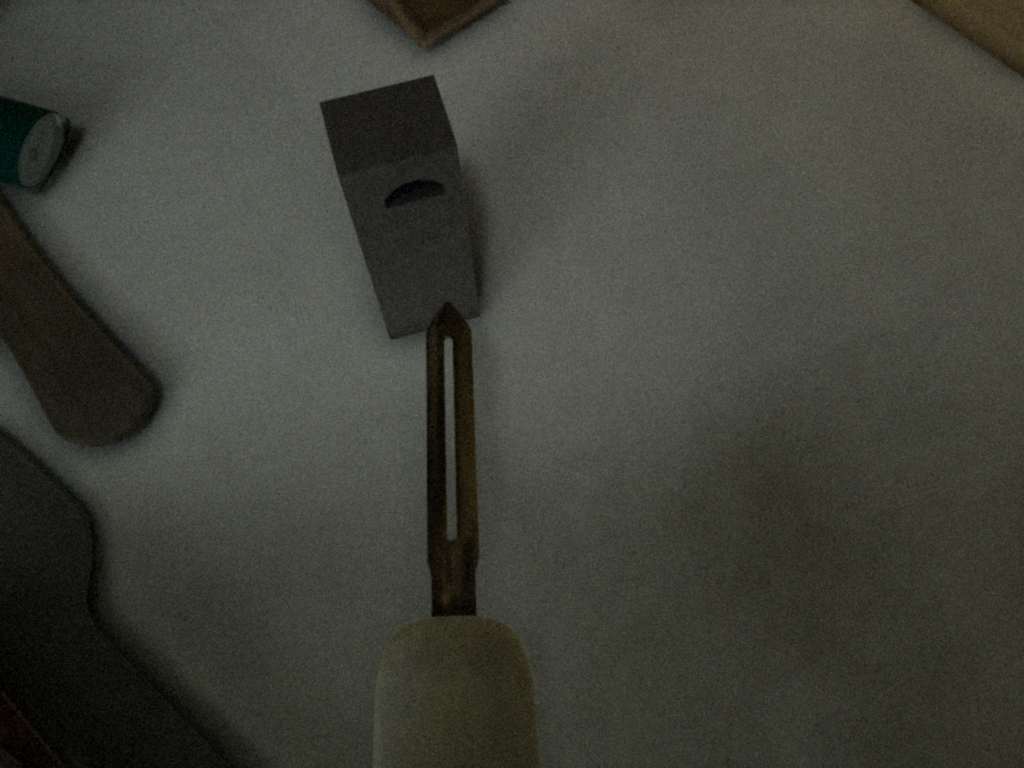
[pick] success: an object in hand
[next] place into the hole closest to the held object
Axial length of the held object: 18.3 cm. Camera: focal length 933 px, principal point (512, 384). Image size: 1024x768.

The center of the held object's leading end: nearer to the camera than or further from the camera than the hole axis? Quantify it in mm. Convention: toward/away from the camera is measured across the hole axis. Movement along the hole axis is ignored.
Further, 0.2 mm
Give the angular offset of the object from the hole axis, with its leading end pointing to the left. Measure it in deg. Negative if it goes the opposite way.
-13
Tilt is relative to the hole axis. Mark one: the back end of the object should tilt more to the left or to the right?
right
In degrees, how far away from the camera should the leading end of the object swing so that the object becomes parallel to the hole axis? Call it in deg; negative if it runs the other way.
-2
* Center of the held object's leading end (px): (447, 302)
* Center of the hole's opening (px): (413, 191)
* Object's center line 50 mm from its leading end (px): (451, 520)
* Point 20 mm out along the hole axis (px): (434, 260)
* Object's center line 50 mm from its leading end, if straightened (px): (510, 512)
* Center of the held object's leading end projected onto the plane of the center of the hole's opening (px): (414, 191)
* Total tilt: 13°
